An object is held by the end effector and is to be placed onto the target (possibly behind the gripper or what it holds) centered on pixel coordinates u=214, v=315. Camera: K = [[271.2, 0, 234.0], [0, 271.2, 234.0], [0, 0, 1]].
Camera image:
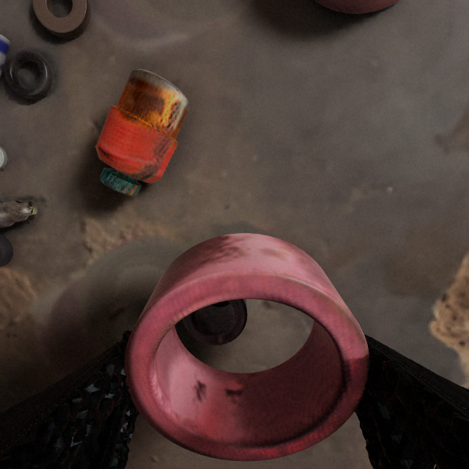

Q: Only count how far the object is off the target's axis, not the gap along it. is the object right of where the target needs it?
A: yes
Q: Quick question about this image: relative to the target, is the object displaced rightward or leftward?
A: It's displaced rightward.
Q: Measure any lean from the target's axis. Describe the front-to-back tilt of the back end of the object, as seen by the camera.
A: Leaning away from the camera
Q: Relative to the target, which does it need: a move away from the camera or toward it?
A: away
